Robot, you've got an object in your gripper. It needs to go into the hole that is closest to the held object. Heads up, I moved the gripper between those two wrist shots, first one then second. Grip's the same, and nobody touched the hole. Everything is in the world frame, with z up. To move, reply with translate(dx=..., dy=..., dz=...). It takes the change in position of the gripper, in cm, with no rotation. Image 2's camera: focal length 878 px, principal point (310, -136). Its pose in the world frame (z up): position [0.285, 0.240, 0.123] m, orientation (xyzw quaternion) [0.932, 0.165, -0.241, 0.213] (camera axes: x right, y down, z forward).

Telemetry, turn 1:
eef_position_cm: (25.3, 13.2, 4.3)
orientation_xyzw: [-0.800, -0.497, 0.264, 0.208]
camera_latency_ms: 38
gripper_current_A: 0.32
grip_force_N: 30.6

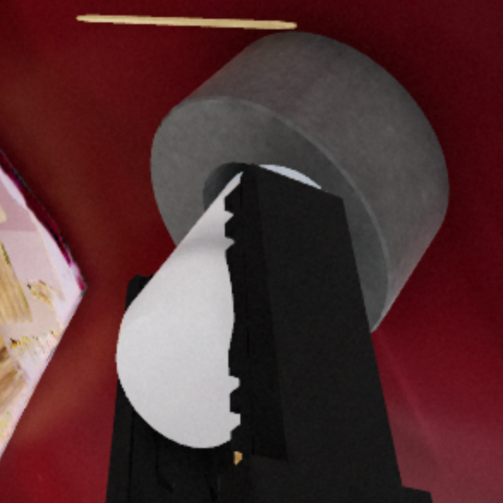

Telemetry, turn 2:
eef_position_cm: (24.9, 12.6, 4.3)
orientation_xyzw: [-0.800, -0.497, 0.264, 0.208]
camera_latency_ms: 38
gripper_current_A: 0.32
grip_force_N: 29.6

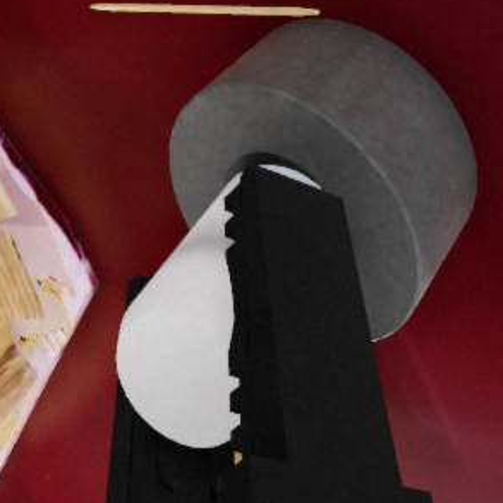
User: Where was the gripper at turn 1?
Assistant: (25.3, 13.2, 4.3)
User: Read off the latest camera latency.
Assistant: 38 ms
